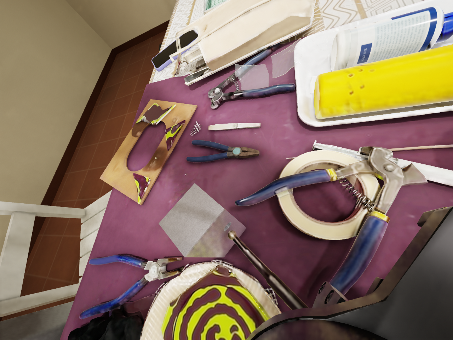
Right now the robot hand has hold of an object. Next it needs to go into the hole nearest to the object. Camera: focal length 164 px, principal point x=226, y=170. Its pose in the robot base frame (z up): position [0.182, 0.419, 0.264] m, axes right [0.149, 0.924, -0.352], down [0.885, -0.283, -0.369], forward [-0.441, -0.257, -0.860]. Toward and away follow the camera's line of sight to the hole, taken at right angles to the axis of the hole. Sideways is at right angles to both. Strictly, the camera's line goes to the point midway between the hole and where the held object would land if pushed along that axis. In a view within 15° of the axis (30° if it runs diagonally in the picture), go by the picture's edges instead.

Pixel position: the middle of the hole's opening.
x=227, y=226

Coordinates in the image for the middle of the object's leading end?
x=229, y=232

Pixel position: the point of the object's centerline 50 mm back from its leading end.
x=264, y=269

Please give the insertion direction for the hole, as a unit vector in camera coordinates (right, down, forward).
[-0.71, -0.49, 0.50]

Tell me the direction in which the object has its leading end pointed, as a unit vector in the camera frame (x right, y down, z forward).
[-0.61, -0.41, 0.68]

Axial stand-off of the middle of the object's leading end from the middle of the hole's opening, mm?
2.3 mm

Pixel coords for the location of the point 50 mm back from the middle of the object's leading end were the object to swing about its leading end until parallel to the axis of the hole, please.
x=267, y=268

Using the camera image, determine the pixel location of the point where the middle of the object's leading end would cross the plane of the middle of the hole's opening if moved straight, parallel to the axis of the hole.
x=227, y=230

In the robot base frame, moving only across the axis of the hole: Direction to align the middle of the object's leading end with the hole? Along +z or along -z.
+z

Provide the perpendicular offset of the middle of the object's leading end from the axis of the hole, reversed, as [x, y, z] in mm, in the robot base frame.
[-3.0, 3.6, 9.2]

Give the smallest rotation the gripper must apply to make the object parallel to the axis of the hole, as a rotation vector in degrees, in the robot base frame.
[-8, 9, 1]

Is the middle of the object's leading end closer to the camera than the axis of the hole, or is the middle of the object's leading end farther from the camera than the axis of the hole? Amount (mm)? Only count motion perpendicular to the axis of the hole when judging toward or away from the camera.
Hard to tell from this view: somewhere between 5.0 mm farther and 19.0 mm farther. I'd look again from closer, or from another side.

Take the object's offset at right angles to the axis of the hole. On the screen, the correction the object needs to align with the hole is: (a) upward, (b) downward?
(a) upward

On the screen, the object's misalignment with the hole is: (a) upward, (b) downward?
(b) downward

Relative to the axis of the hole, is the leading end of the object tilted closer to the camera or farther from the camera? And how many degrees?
farther, 12 degrees

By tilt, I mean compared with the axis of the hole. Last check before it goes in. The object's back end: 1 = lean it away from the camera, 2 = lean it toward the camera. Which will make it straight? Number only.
1
